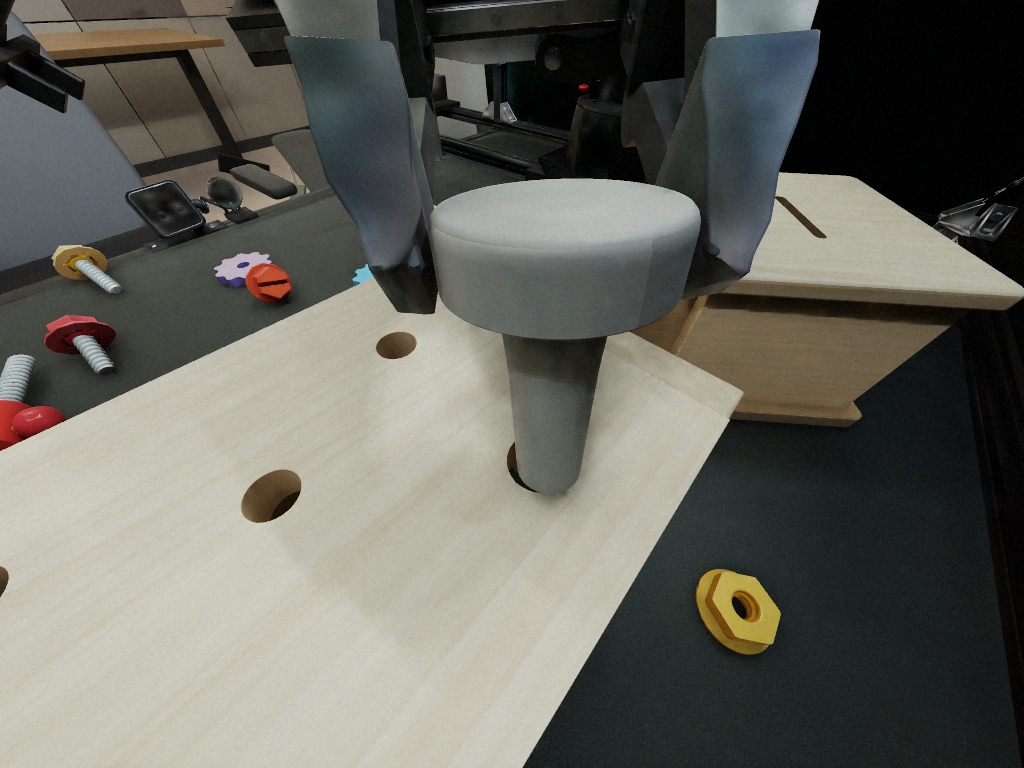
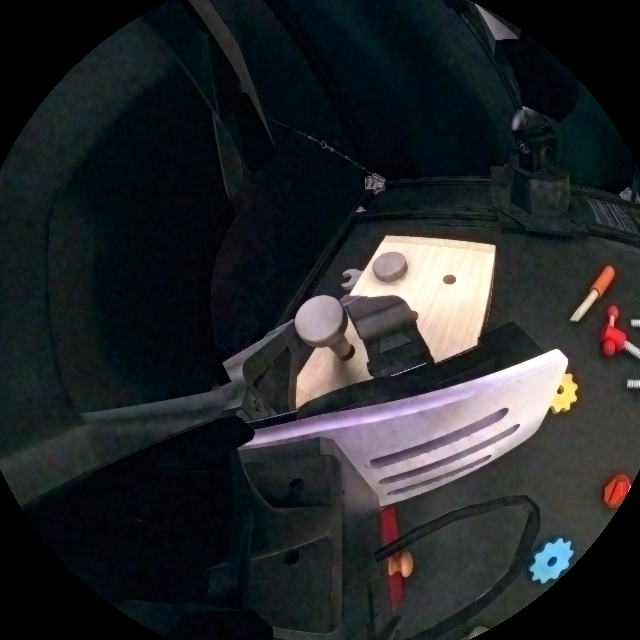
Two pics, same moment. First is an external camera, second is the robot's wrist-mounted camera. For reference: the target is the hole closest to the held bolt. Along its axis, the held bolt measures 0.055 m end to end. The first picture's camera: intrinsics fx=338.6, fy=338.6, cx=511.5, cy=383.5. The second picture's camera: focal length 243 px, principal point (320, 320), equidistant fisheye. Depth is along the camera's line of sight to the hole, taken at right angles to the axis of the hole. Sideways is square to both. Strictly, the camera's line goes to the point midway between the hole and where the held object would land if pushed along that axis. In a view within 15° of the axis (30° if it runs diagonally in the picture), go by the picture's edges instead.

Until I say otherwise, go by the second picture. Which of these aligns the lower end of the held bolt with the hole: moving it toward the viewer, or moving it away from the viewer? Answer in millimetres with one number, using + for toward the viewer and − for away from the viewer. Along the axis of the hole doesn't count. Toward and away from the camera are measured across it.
+3
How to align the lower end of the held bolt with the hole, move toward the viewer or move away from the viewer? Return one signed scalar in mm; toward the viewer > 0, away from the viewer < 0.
+3
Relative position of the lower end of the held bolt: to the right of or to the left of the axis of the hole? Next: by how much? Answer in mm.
0 mm
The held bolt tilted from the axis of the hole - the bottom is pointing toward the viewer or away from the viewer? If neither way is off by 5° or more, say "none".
away
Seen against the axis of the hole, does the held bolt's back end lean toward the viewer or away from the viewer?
toward
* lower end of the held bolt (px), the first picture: (548, 466)
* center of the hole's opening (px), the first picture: (539, 460)
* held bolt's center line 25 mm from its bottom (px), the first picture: (551, 383)
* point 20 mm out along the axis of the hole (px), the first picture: (548, 413)
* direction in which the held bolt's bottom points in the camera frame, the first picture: [0.04, 0.77, 0.64]
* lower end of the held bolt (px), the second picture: (342, 348)
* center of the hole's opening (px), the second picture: (345, 352)
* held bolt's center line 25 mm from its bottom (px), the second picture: (332, 336)
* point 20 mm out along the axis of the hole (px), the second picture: (336, 339)
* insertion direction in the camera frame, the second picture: [0.44, 0.57, 0.69]
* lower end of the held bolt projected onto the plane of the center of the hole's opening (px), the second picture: (343, 349)
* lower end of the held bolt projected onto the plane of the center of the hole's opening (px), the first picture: (547, 472)
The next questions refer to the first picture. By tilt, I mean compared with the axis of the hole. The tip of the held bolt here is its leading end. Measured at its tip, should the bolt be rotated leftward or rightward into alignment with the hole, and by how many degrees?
Leftward, 6°
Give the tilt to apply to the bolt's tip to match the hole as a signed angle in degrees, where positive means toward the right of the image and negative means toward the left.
-6°
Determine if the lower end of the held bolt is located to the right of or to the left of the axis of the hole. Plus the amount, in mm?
2 mm right
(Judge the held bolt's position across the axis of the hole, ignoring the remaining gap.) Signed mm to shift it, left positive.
2 mm
